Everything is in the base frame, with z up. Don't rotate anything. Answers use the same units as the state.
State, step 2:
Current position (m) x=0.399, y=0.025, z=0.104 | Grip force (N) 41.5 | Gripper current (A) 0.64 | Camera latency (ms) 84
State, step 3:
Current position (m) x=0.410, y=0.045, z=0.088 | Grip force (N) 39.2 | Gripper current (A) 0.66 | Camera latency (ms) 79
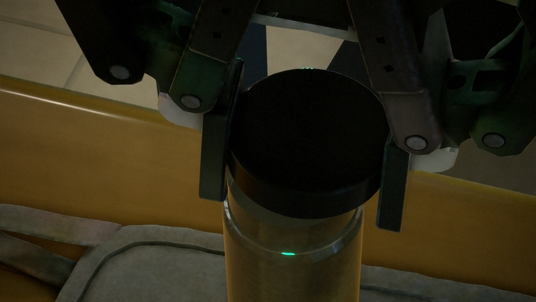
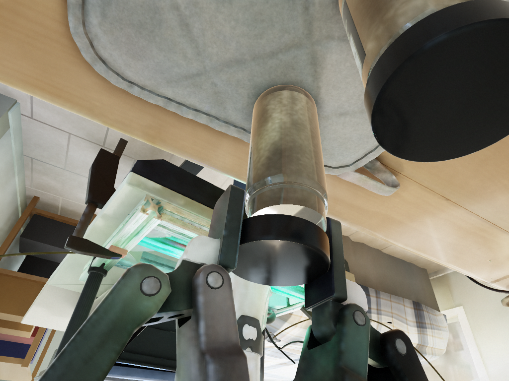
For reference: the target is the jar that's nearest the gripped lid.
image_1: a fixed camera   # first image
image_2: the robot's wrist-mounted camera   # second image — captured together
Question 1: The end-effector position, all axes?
x=0.410, y=0.045, z=0.088
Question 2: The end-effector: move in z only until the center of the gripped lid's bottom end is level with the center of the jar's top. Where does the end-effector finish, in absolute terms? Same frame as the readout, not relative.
x=0.410, y=0.045, z=0.080
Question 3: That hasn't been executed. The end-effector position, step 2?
x=0.399, y=0.025, z=0.104
